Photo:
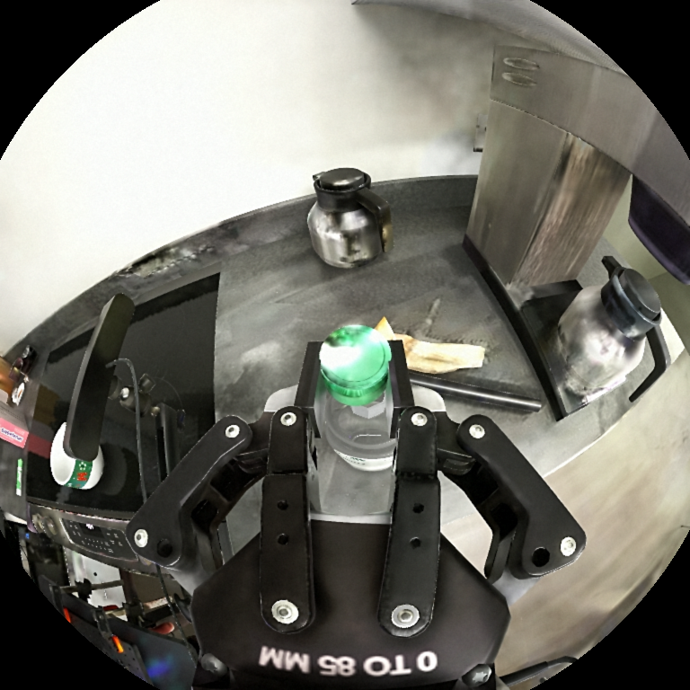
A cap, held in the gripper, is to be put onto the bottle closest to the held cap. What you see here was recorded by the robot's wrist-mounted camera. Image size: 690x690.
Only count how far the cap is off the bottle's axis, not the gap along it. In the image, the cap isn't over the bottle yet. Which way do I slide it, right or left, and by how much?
Right, 4.9 mm
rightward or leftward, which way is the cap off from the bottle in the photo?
leftward
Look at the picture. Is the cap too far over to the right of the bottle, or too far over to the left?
left
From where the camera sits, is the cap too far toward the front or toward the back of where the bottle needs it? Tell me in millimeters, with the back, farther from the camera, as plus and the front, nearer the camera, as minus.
-2.5 mm
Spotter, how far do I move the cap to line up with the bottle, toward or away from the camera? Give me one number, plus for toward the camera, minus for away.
-2.5 mm
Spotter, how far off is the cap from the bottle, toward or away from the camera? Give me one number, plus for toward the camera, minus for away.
+2.5 mm
